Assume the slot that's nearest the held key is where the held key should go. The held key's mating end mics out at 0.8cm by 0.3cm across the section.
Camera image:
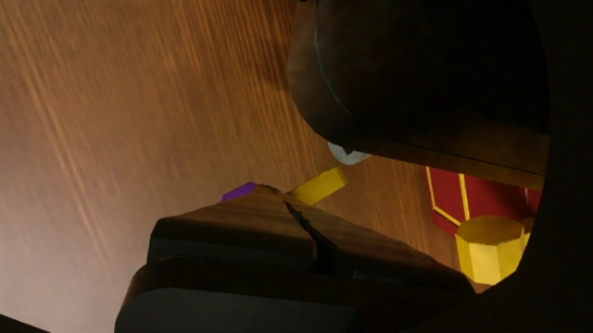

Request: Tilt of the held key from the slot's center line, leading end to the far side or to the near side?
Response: Near side

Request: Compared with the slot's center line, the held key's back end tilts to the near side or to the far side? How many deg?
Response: 11° to the far side

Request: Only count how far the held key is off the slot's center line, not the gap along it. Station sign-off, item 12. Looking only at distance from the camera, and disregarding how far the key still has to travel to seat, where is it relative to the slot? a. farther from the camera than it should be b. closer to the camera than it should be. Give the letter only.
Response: a

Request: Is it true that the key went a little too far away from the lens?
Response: Yes

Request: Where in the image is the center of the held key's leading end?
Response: (343, 173)

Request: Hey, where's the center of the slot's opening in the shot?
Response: (344, 142)

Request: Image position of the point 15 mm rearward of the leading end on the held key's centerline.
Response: (312, 191)

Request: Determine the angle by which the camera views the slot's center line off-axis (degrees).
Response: 46

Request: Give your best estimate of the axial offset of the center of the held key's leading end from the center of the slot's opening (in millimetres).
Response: 0.5

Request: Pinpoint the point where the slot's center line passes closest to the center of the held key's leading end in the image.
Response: (343, 143)

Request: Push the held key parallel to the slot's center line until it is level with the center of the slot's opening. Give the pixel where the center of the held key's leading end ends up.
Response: (344, 173)

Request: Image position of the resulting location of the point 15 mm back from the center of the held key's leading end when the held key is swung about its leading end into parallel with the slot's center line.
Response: (315, 188)
